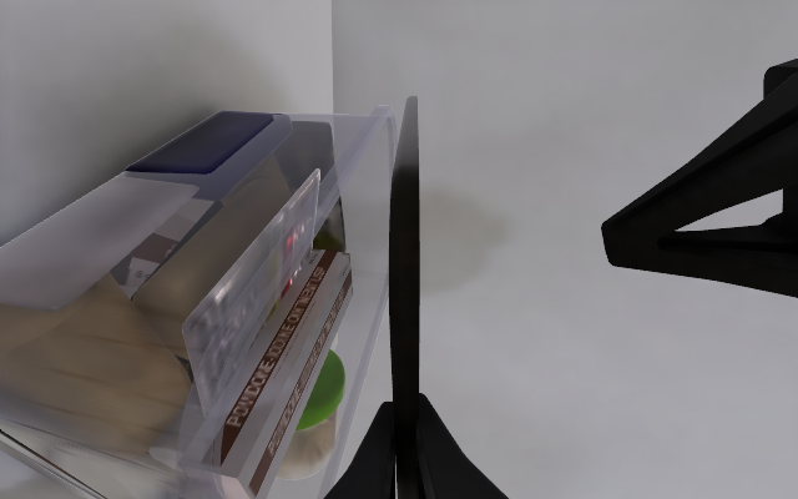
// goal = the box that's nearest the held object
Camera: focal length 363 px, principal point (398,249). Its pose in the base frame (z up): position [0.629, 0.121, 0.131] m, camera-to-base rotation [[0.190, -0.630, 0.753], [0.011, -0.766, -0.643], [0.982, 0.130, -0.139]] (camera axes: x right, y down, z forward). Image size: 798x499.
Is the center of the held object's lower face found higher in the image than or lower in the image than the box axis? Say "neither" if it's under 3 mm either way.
Higher

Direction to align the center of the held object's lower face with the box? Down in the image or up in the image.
Down

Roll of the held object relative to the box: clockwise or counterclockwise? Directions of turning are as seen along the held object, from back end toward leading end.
Clockwise

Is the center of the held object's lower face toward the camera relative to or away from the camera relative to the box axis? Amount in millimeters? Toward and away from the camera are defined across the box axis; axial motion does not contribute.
Can't tell exactly from this view: probably between 3.0 mm away and 14.0 mm away. I'd look again from closer, or from another side.

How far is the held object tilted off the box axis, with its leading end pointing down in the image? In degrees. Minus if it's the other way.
+8

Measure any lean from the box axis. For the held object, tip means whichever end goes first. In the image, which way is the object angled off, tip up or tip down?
Tip down

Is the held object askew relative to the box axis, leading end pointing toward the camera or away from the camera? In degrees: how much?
Toward, 5 degrees

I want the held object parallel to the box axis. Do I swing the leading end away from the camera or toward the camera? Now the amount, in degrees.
Away, 5 degrees

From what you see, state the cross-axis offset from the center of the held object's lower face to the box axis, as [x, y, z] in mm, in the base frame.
[-22.9, -6.5, 0.0]

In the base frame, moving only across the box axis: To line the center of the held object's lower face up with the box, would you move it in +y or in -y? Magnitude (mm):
-y, 6.5 mm

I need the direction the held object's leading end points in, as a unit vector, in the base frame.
[-0.15, -0.04, -0.99]

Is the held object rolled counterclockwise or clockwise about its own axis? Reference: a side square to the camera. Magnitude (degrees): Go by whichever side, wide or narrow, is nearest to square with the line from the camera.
Counterclockwise, 31 degrees

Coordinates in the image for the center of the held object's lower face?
(404,262)

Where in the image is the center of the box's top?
(359,301)

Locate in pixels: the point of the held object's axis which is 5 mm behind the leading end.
(415,262)

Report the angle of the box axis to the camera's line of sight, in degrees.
77 degrees

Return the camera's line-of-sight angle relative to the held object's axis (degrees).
88 degrees

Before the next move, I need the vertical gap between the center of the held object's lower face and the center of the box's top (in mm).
16.3 mm

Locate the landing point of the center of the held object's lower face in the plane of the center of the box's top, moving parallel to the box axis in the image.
(371,257)
